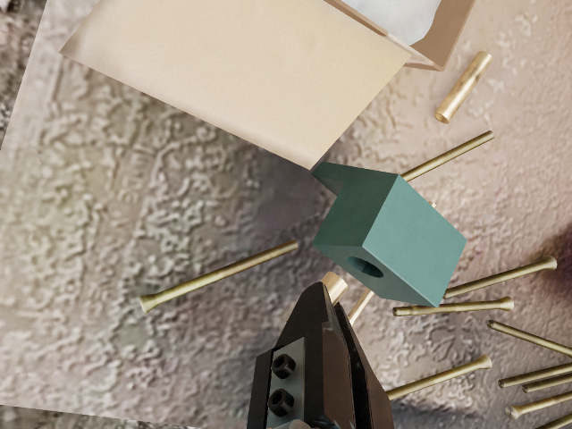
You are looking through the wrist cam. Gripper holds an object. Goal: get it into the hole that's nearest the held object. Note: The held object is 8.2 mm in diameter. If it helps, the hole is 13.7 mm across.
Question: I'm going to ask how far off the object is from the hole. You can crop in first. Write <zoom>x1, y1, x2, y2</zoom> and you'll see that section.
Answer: <zoom>280, 180, 410, 310</zoom>
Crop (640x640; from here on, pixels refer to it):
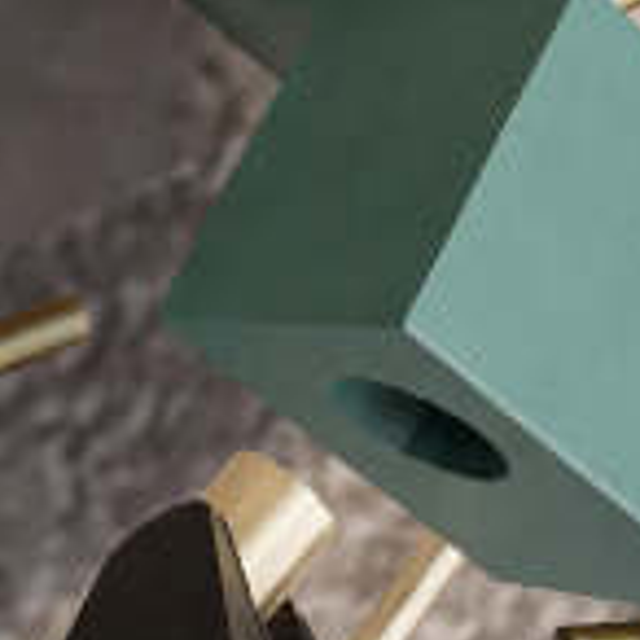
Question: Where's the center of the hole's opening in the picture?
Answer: (418, 429)
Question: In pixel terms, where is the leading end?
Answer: (286, 493)
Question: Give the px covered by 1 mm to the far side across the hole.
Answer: 4.2
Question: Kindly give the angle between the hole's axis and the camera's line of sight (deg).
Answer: 73°
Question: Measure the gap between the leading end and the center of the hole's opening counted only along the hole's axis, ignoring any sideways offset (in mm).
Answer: 11 mm
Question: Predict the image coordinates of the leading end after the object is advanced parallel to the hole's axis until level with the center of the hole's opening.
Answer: (361, 348)
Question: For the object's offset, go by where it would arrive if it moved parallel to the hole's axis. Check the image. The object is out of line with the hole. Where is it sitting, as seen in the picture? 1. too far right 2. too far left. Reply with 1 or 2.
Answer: 2
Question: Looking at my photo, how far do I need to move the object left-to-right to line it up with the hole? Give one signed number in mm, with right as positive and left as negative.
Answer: +6 mm
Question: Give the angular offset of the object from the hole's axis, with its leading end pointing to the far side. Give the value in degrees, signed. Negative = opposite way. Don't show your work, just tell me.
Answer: 2
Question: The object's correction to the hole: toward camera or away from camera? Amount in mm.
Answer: Away from camera, 10 mm.
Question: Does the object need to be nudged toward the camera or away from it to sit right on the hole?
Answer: Away from it
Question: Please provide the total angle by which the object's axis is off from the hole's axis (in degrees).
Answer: 12°
